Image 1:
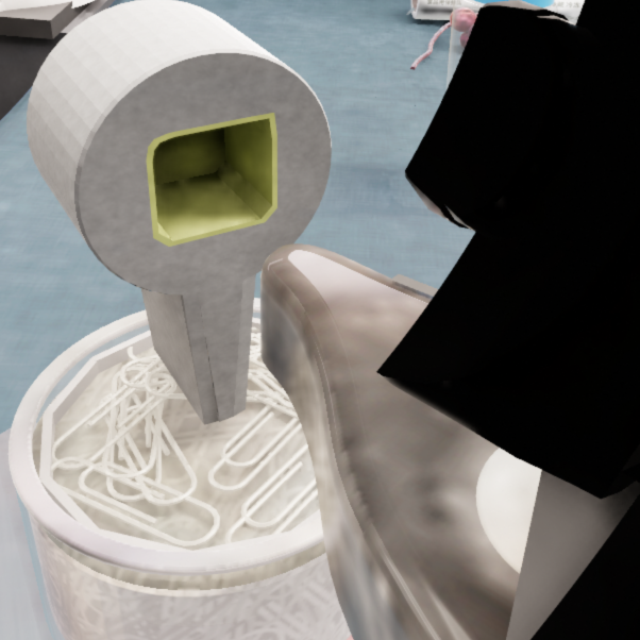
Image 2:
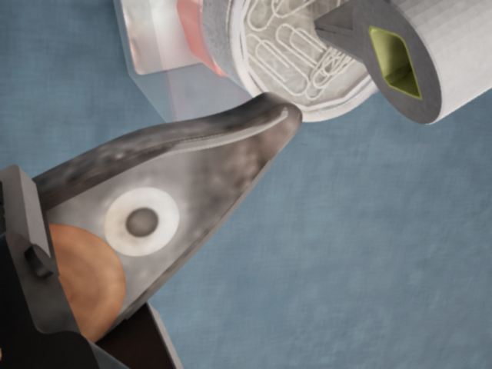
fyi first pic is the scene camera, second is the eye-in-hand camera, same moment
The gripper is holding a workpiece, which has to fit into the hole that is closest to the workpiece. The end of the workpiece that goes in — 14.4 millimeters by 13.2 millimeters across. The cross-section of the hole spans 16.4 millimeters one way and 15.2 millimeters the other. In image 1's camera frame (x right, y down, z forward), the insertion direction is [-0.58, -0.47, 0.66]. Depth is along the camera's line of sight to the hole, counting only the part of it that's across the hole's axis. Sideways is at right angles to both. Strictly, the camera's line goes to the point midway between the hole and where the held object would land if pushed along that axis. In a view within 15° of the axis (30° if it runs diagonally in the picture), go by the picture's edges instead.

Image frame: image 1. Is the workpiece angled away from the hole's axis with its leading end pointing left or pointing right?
Left

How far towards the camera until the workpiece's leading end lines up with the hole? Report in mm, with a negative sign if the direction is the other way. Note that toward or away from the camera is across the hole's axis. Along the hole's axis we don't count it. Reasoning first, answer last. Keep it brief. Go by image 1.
Image 1: leading end at (278, 292), hole at (216, 181)
Image 2: leading end at (291, 103), hole at (394, 62)
Let g be the gap along the axis, d the offset away from image 1's camera, and s the offset to the right in image 1
s ≈ -3.6 mm
In image 1 it looks 12.9 mm out along the axis: 0.58 g + 0.81 d + 0.02 s = 12.9
In image 2 it looks 24.4 mm out along the axis: 0.91 g + 0.41 d - 0.04 s = 24.4
Solving: g = 28.7 mm, d = -4.5 mm
=> -4.5

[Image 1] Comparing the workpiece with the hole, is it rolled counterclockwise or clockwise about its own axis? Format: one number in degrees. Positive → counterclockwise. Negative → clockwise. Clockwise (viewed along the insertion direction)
-1

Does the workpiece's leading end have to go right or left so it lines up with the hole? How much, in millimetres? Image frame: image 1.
Right, 3.6 mm
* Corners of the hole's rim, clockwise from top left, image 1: (150, 139), (271, 117), (272, 216), (159, 244)
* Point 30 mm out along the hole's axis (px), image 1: (330, 297)
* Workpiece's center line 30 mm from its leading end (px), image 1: (470, 457)
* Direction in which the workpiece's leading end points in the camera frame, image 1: [-0.65, -0.42, 0.63]
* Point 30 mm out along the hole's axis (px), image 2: (291, 123)
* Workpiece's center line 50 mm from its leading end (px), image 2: (114, 231)
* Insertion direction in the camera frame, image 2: [0.85, -0.52, 0.11]
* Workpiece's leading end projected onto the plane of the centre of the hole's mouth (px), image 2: (392, 43)
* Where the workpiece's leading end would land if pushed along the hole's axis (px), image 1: (174, 178)
